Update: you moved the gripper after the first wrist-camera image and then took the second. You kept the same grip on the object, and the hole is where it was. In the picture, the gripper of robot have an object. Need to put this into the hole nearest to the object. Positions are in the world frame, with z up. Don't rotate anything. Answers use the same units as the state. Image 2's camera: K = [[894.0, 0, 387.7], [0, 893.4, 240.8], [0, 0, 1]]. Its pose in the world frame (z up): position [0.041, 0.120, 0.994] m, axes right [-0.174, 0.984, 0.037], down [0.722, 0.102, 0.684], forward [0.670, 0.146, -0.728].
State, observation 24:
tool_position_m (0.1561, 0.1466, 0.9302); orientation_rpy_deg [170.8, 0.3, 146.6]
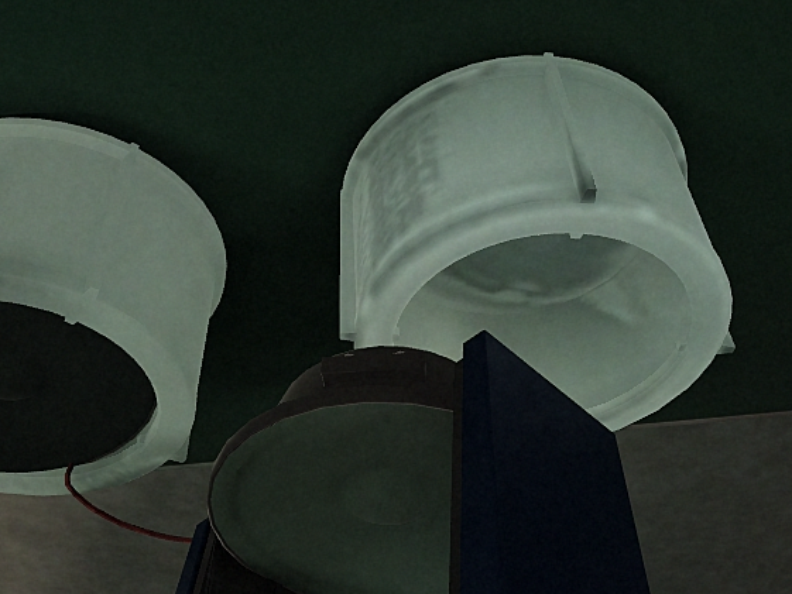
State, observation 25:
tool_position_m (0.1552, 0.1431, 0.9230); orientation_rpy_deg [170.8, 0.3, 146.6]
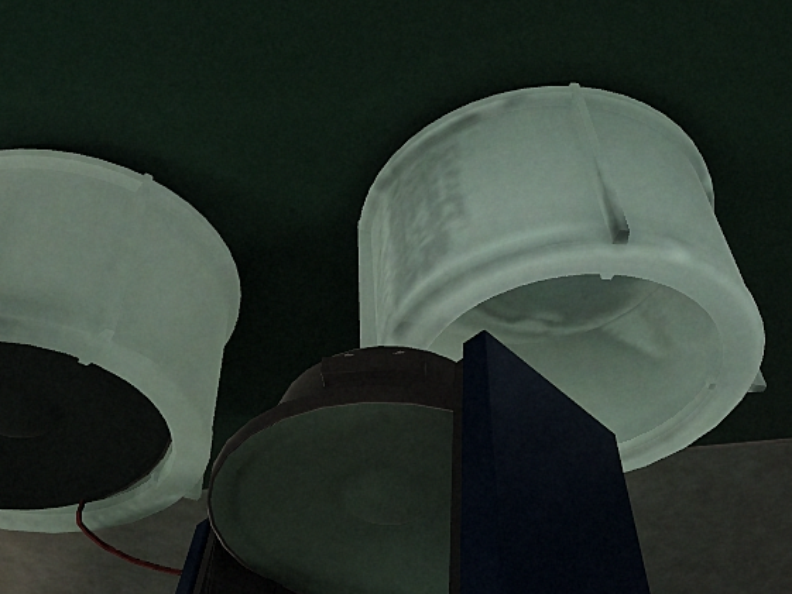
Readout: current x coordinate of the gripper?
0.1552
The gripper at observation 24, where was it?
(0.1561, 0.1466, 0.9302)
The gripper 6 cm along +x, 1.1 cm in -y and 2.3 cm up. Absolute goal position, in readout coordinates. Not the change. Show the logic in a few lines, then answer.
Now at (0.1552, 0.1431, 0.9230)
Move by (0.0600, -0.0110, 0.0230)
x: 0.1552 + 0.0600 = 0.2152
y: 0.1431 - 0.0110 = 0.1321
z: 0.9230 + 0.0230 = 0.9460
=> (0.2152, 0.1321, 0.9460)
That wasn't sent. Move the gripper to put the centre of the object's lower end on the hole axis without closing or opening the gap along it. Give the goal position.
(0.1496, 0.1714, 0.9230)
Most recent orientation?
[170.8, 0.3, 146.6]
